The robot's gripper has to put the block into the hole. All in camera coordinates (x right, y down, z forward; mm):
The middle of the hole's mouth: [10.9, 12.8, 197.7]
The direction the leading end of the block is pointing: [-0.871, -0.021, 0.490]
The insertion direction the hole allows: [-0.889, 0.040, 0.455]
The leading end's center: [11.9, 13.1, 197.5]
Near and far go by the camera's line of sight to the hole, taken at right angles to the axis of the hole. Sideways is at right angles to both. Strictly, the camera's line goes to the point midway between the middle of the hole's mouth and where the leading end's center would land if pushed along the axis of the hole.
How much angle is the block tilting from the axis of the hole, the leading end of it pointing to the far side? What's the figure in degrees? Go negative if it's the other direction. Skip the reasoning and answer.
2

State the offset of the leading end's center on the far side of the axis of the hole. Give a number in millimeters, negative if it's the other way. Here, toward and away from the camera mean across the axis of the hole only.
0.3

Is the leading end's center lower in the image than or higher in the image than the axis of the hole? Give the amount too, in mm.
0.3 mm lower

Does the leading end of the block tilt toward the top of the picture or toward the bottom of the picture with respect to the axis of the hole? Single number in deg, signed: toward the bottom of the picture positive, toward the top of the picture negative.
-4
